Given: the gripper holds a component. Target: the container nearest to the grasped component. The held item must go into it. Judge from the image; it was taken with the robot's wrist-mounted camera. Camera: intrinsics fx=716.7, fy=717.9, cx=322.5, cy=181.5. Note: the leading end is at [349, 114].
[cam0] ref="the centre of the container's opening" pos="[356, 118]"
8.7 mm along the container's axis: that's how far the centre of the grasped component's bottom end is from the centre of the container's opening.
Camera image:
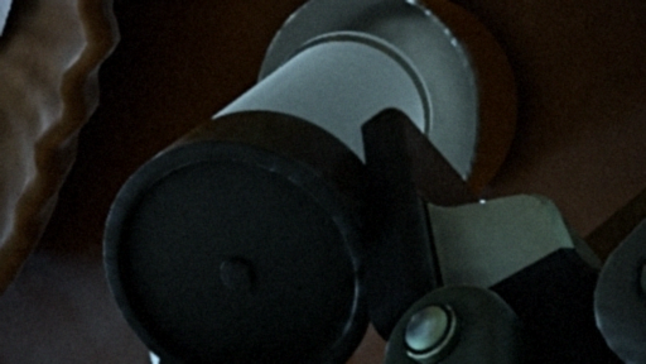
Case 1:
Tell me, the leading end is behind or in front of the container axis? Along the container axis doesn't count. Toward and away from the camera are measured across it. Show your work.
Leading end at [349, 114], container at [356, 118]
Gap along the axis ≈ 8.7 mm
Pushed straight in, it lands at [369, 110]
Its miss has a component of 14.1 px toward the viewer
Scale that way ≈ 4.13 px/mm
Offset = 14.1 / 4.13 = 3.4 mm
Answer: in front
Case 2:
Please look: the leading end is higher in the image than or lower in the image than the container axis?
higher
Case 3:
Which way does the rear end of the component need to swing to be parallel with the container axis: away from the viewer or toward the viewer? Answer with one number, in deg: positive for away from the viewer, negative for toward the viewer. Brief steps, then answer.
Leading end at [349, 114]
50 mm back along its center line: [282, 209]
If it were straight, that would be at [173, 150]
The difference has a component of 77.7 px toward the viewer
At about 5.45 px/mm, that's 77.7 / 5.45 = 14.3 mm
Its rear end leans asin(14.3 / 50) = 17° that way, so its leading end points away from the viewer
Answer: 17
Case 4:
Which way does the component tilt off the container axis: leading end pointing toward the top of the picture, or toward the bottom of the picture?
up
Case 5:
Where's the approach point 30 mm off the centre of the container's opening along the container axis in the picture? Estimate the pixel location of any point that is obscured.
[274, 135]
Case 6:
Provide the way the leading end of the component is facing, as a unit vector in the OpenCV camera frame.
[0.22, -0.35, 0.91]
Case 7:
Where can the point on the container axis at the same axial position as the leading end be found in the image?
[335, 122]
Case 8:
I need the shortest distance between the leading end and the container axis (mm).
3.6
